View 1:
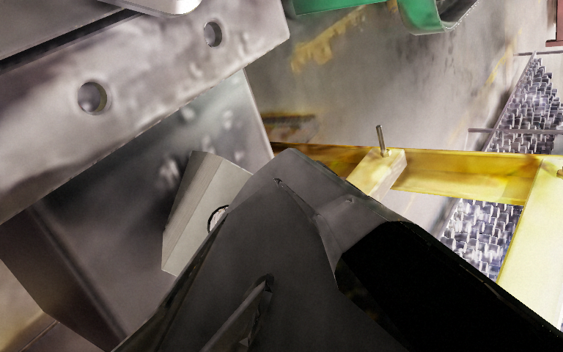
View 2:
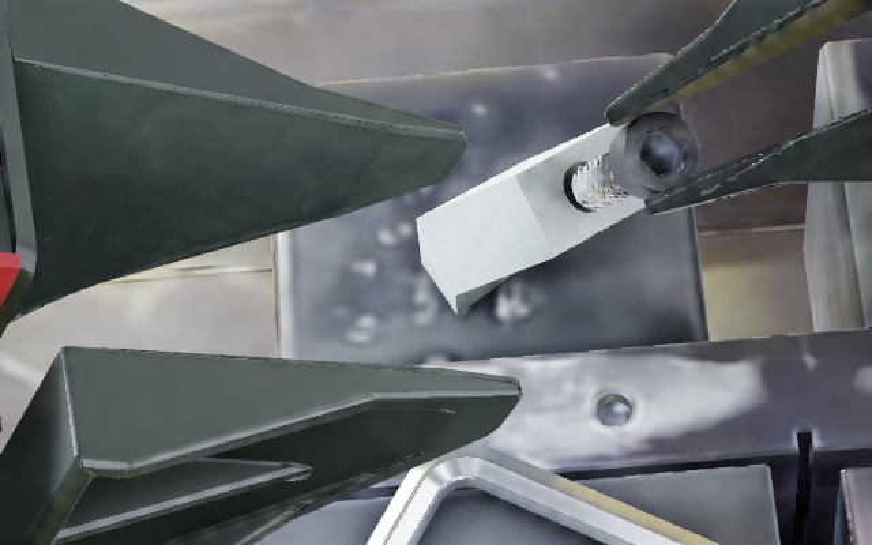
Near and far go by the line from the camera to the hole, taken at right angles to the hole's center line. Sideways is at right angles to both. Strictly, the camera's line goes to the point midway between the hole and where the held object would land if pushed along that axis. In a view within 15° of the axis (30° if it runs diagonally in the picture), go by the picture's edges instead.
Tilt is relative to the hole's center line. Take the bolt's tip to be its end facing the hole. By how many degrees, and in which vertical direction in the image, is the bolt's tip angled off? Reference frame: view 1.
11° down
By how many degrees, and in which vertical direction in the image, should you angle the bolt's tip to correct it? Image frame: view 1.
11° up
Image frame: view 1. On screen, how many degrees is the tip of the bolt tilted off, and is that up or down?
11°, down
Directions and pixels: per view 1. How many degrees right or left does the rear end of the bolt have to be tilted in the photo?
9° left.
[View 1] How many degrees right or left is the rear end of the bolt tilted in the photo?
9° right.
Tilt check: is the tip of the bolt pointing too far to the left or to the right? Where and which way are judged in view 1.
left
